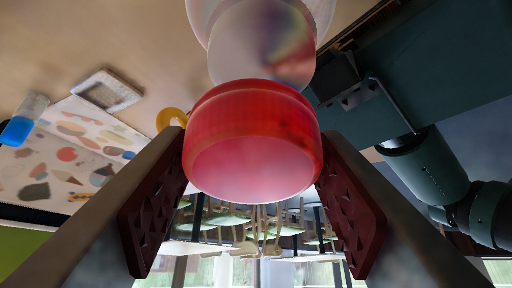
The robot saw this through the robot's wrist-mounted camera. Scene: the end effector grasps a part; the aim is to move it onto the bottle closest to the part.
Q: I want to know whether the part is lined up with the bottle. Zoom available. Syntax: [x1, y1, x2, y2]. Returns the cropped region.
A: [140, 0, 420, 280]
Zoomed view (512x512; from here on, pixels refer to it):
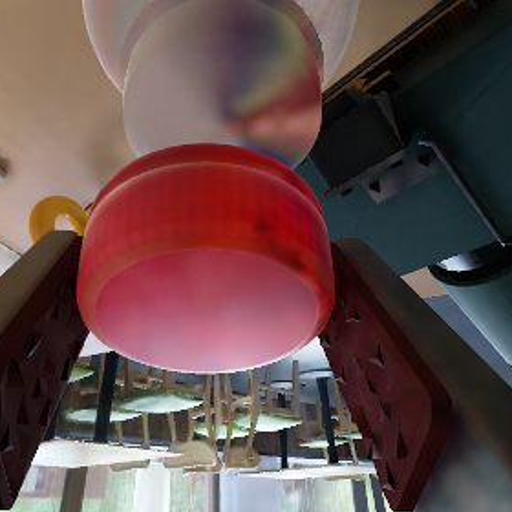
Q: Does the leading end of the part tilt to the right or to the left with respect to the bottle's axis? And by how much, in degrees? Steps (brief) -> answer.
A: Leading end at (206, 240)
10 mm back along its center line: (206, 285)
If it were straight, that would be at (206, 290)
The difference has a component of 0.4 px to the right
At about 6.02 px/mm, that's 0.4 / 6.02 = 0.1 mm
Its back end leans asin(0.1 / 10) = 1° that way, so its leading end points to the left
So: left, 1 degree
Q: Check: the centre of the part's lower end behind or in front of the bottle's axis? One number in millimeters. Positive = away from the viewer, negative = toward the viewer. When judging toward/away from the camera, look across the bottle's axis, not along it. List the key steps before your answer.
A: Leading end at (206, 240), bottle at (221, 131)
Gap along the axis ≈ 17.8 mm
Pushed straight on, it lands at (207, 167)
Its miss has a component of 36.4 px away from the viewer
Scale that way ≈ 3.89 px/mm
Offset = 36.4 / 3.89 = 9.4 mm
So: 9.4
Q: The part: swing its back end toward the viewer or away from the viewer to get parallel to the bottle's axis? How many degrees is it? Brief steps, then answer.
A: If it were straight, the part would be seen about 56° from end-on
It's seen about 47° from end-on
Its back end leans 56 - 47 = 9° toward the viewer, so its leading end points away from the viewer
So: away, 9 degrees
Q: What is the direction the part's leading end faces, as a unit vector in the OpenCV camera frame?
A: [0.00, -0.76, 0.65]
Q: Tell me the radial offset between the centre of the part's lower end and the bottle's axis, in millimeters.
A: 9.8 mm
